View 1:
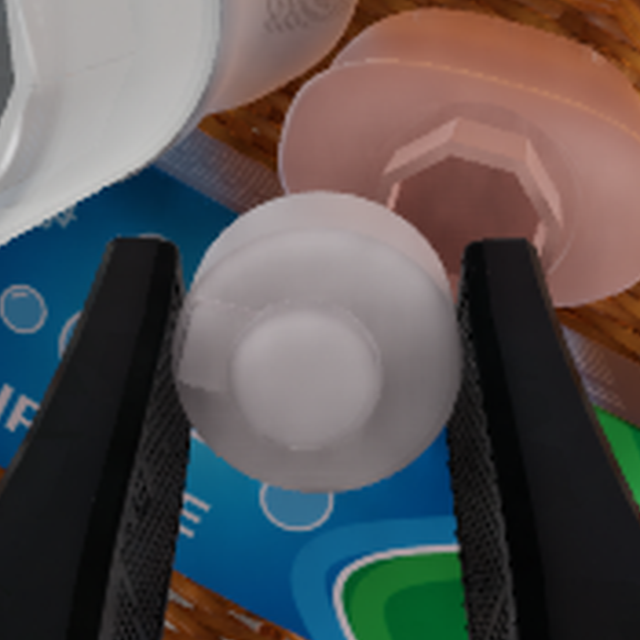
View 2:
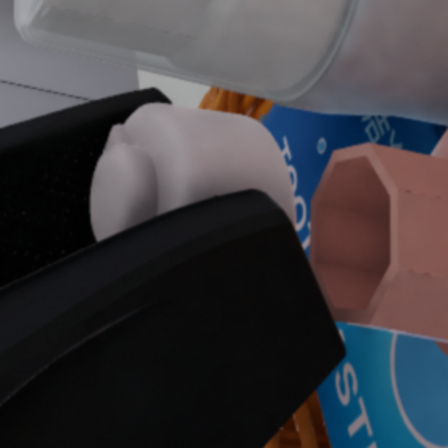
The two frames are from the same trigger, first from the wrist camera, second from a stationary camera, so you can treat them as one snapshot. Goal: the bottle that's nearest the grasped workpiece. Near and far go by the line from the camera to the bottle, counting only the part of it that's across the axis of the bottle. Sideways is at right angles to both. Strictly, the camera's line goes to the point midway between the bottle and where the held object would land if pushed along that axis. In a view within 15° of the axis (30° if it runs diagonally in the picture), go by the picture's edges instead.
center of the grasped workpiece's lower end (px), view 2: [242, 218]
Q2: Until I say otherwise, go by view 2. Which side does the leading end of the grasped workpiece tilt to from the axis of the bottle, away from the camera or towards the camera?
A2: away
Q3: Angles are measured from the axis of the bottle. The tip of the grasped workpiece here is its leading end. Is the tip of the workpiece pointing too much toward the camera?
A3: No
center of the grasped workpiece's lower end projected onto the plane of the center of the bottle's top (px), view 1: [333, 293]
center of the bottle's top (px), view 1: [461, 240]
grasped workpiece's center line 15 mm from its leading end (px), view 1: [316, 372]
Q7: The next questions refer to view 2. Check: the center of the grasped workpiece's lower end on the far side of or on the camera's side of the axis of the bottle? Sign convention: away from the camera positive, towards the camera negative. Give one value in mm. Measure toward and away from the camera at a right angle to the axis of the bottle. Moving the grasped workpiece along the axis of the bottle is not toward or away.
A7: 14.3
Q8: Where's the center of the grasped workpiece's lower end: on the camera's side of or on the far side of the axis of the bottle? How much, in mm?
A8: far side, 14.3 mm
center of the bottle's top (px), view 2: [350, 232]
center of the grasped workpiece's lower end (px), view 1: [321, 313]
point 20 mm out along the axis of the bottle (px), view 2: [182, 198]
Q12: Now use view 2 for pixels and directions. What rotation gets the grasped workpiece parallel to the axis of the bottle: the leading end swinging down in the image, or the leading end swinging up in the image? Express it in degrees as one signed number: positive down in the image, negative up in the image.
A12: 4
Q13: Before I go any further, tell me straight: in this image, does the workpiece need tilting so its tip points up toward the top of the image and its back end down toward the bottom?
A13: No
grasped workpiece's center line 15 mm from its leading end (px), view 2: [134, 205]
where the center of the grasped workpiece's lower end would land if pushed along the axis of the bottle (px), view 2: [291, 227]
